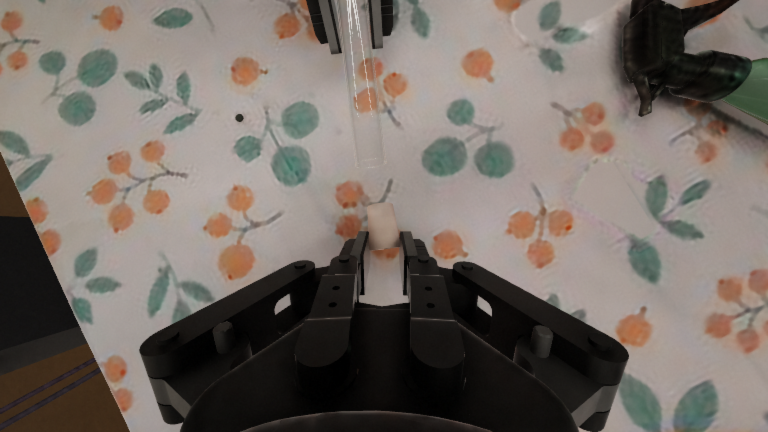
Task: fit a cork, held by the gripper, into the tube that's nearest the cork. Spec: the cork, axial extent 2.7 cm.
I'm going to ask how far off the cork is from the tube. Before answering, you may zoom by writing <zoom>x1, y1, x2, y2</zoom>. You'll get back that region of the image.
<zoom>300, 120, 450, 270</zoom>
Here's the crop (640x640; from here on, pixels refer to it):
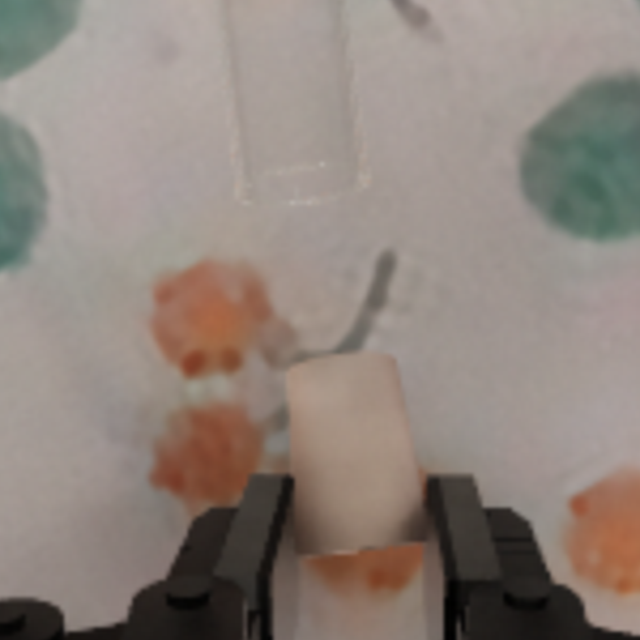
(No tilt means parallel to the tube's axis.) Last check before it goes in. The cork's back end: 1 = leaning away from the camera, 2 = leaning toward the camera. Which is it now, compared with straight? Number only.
2
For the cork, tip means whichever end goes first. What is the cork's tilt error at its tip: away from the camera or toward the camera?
The tip is off by 5° away from the camera.
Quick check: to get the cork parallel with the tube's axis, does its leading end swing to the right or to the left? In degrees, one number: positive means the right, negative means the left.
0
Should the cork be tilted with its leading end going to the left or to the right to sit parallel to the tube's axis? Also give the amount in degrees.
0 deg
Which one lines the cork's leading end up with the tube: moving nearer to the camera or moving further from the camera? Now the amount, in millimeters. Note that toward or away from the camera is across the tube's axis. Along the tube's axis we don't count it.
Can't tell exactly from this view: probably between 5.0 mm nearer and 5.0 mm further. A closer look or another angle would help.
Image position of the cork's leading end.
[341, 363]
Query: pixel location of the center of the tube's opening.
[303, 189]
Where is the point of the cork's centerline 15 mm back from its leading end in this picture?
[353, 466]
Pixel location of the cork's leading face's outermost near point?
[340, 352]
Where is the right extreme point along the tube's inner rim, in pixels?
[362, 182]
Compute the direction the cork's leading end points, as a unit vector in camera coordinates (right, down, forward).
[-0.12, -0.98, 0.14]
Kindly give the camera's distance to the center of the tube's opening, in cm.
16.2 cm
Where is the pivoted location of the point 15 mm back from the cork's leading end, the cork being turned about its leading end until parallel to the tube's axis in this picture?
[353, 466]
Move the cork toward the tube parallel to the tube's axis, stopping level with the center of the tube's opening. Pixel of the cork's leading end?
[320, 188]
